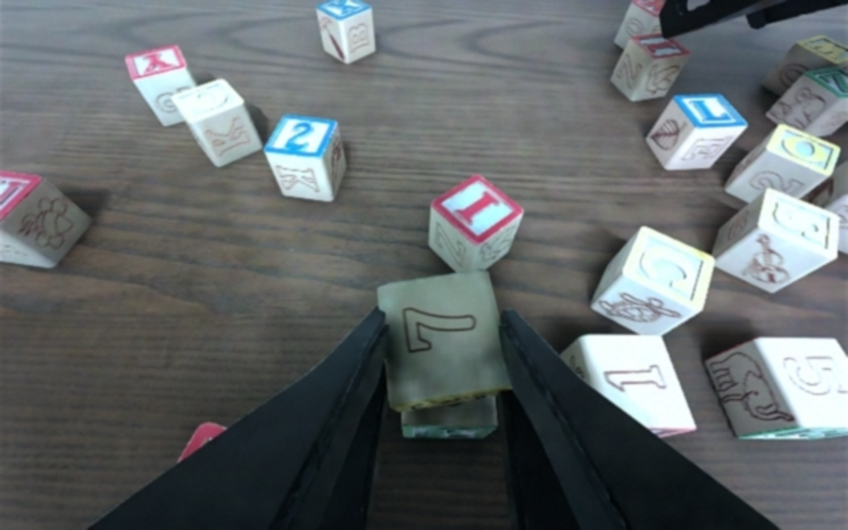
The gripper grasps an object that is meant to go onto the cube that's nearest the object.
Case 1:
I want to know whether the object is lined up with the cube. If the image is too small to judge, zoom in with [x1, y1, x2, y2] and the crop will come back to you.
[320, 240, 560, 480]
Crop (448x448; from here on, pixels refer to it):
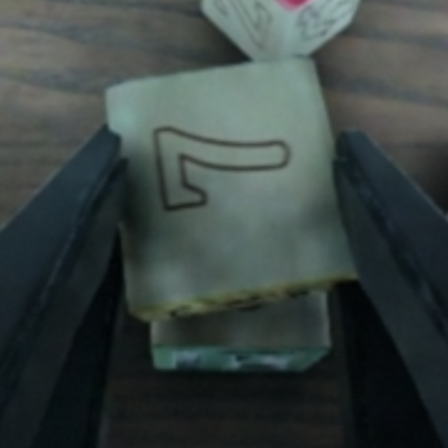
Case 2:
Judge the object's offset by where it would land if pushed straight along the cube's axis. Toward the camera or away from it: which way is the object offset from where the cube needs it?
Away
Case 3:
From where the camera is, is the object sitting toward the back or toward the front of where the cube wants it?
back
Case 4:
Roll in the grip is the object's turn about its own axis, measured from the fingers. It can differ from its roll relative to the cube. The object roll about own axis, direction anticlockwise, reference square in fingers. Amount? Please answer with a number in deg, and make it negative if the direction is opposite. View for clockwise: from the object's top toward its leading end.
11
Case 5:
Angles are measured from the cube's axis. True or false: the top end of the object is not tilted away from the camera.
True
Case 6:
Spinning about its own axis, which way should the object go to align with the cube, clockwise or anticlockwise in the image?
It should go clockwise.
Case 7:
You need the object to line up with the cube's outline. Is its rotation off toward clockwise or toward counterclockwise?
It's off toward counterclockwise.
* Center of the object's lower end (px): [222, 214]
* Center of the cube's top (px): [240, 254]
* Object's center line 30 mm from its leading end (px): [228, 172]
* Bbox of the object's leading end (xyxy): [127, 118, 326, 322]
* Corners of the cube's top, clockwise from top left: [160, 170], [314, 173], [331, 350], [153, 347]
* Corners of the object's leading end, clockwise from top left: [127, 143], [287, 118], [326, 292], [148, 322]
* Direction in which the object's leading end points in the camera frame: [0.01, 0.41, 0.91]
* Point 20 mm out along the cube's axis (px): [251, 217]
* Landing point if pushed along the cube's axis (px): [220, 221]
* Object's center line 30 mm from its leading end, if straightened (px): [236, 142]
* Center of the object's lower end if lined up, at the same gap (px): [242, 247]
